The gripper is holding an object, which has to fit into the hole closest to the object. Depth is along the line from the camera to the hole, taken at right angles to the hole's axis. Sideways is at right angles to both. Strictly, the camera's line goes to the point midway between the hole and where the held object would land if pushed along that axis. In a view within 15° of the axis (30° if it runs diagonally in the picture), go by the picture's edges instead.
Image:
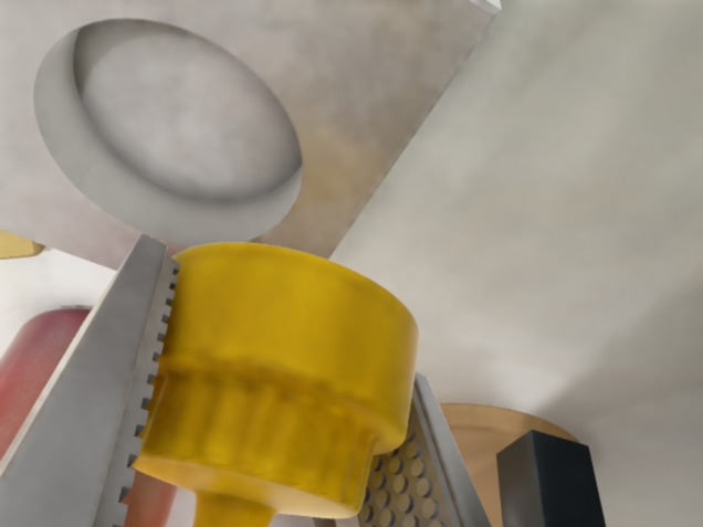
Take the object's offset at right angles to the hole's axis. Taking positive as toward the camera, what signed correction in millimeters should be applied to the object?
+11 mm
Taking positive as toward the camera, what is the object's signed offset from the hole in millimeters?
-11 mm
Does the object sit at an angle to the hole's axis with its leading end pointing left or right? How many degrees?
Right, 1°
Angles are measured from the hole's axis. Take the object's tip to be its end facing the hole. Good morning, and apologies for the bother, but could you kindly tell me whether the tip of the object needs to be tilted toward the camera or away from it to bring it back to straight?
Away
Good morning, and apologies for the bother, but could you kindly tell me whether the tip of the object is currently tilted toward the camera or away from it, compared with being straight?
Toward
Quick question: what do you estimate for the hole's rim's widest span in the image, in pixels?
289 px
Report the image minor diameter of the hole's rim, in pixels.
201 px
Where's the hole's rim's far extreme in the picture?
(154, 236)
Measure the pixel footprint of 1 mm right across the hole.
5.2
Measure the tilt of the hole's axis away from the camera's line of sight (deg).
42°
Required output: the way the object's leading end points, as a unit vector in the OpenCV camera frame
[0.19, -0.84, 0.51]
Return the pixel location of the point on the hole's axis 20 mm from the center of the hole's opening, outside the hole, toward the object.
(135, 217)
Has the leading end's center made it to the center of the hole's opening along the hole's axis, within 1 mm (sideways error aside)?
No
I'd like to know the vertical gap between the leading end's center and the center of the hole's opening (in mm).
22 mm
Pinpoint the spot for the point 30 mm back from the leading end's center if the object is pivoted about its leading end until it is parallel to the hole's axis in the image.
(259, 458)
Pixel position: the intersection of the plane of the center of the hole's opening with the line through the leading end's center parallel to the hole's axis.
(307, 241)
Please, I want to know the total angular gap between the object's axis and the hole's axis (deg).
13°
